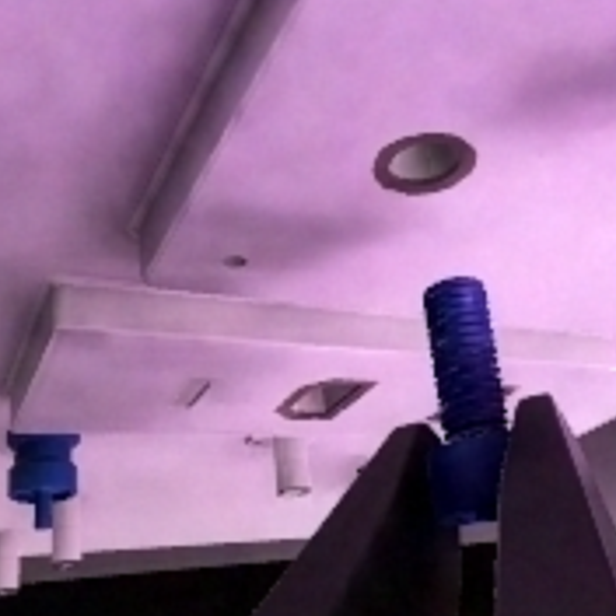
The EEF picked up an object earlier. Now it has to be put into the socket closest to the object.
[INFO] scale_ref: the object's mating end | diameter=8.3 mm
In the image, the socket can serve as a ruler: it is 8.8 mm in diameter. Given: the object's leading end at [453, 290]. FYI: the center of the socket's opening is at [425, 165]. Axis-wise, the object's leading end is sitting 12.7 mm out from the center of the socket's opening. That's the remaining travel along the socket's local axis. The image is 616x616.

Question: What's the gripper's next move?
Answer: Move the object 1 mm to the left and 9 mm nearer to the camera. Then push it straight in.

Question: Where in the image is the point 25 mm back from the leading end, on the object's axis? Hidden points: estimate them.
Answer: [487, 486]

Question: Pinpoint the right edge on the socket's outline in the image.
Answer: [461, 158]

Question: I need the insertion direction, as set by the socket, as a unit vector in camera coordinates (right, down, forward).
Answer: [-0.17, -0.92, 0.37]

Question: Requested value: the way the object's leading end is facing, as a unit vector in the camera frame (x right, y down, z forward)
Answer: [-0.16, -0.93, 0.34]

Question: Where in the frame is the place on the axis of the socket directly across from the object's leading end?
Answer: [442, 257]

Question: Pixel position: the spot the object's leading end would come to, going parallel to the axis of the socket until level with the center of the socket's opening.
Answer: [437, 204]
